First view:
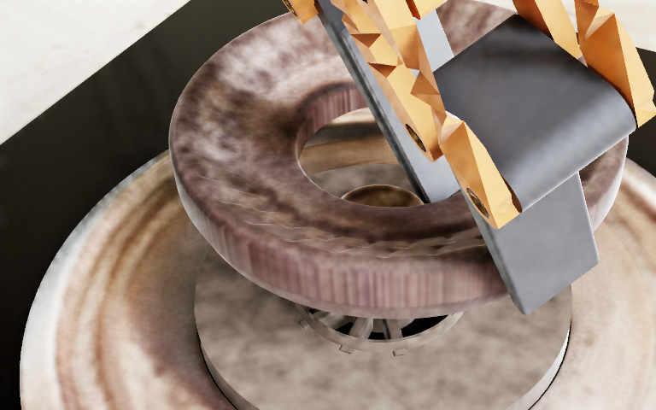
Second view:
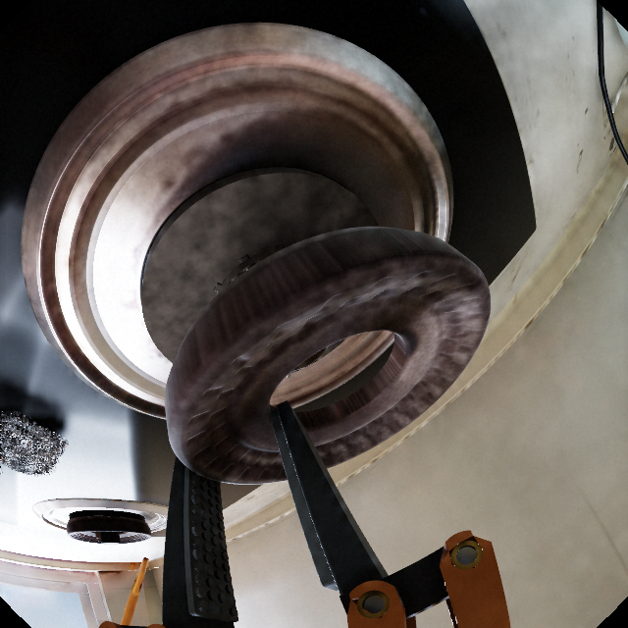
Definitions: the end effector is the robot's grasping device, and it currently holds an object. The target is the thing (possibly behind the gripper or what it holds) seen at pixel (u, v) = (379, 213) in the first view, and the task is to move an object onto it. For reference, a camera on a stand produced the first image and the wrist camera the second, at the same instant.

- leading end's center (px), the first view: [395, 162]
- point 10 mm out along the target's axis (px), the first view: [378, 186]
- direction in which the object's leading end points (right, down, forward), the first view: [0.06, 0.74, 0.67]
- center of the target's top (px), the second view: [298, 349]
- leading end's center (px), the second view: [333, 370]
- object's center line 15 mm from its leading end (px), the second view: [351, 402]
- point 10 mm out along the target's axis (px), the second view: [309, 370]
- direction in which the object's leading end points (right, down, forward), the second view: [-0.39, -0.63, 0.67]
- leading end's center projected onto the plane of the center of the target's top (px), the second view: [323, 353]
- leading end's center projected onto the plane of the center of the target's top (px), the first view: [395, 186]

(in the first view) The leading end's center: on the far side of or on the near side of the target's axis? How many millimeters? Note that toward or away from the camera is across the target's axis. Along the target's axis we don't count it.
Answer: far side, 11.7 mm
